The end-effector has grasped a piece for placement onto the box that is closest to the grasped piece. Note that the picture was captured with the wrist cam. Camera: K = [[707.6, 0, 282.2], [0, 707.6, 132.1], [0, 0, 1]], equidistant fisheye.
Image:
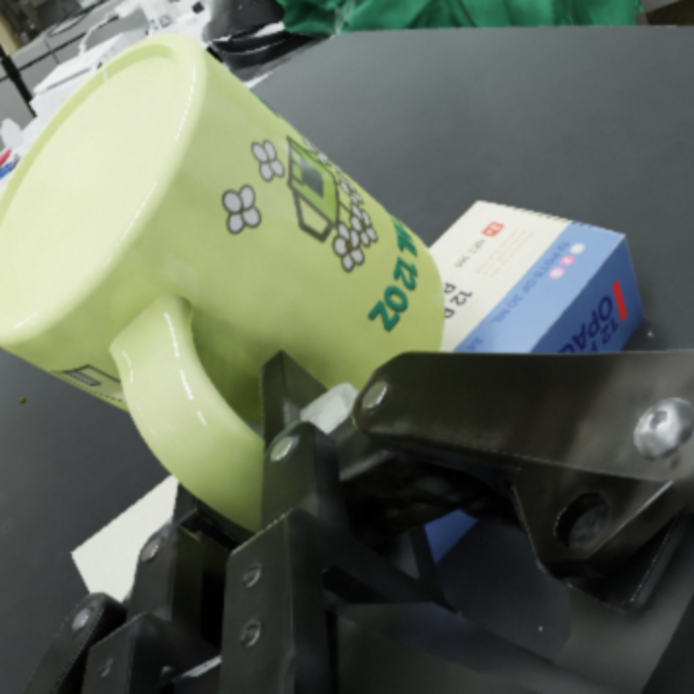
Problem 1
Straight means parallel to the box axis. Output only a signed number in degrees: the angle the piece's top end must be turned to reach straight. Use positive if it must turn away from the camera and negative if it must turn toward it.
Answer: 10.7
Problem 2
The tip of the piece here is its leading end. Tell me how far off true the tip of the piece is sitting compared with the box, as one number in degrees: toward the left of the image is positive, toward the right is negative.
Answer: -18.2°
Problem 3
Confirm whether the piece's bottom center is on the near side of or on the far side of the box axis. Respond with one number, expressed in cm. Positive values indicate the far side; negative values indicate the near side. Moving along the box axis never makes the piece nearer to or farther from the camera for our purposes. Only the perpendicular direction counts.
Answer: 0.6
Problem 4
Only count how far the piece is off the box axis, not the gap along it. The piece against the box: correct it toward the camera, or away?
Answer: toward the camera
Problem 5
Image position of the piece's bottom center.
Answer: (322, 342)
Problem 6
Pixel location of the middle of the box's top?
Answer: (352, 410)
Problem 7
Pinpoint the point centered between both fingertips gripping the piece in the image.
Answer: (269, 414)
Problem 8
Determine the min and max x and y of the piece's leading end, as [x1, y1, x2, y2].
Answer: [219, 220, 447, 478]
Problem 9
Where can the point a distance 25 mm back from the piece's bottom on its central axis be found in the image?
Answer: (268, 308)
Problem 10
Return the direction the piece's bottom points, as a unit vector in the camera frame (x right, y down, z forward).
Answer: [0.64, 0.56, 0.52]
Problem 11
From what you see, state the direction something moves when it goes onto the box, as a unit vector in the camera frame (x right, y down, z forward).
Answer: [0.45, 0.82, 0.35]
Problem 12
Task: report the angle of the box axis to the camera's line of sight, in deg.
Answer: 47.5
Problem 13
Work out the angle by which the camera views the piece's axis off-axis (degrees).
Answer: 45.6
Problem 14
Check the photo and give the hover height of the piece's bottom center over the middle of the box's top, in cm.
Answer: 2.5
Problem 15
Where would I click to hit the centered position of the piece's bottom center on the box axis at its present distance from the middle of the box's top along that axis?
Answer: (318, 359)
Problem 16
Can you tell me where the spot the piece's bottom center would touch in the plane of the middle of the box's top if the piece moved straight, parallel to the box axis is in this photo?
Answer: (355, 394)
